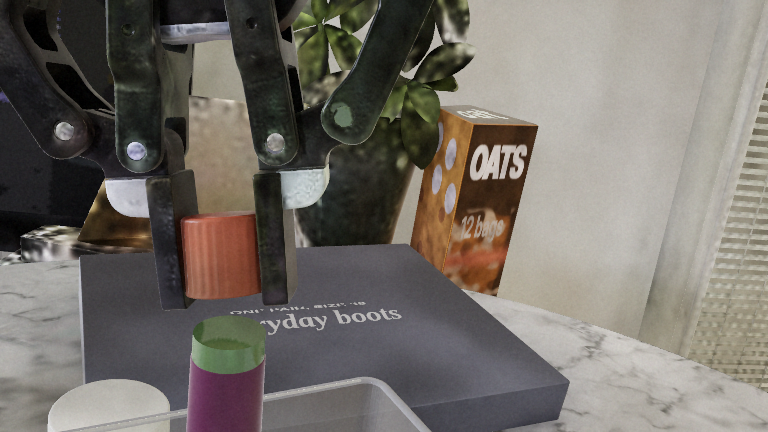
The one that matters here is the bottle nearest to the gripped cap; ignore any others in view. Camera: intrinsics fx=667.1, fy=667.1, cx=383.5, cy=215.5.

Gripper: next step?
Tilt the gripped cap's top 7 degrees to the right and 15 degrees toward the viewer, pivoting on its leading end. Move the gripped cap 0.8 mm to the right and 1.3 mm toward the viewer. Then guide it straight on.

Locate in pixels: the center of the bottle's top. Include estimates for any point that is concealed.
[229, 331]

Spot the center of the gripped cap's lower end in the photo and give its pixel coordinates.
[229, 290]

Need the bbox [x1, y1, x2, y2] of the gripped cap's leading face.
[185, 282, 271, 300]

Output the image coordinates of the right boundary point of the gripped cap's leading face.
[272, 287]

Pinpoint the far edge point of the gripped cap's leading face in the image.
[231, 283]

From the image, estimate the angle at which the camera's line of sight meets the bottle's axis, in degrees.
61

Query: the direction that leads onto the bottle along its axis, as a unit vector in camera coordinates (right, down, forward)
[-0.12, 0.94, 0.30]

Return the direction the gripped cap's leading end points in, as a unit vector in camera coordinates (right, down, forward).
[0.05, 1.00, 0.09]

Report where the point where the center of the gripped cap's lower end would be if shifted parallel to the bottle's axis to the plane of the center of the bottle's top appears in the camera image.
[227, 329]

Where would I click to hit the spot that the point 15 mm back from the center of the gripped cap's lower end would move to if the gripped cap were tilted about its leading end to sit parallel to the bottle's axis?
[232, 241]

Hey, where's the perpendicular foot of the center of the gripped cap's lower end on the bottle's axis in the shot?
[232, 292]
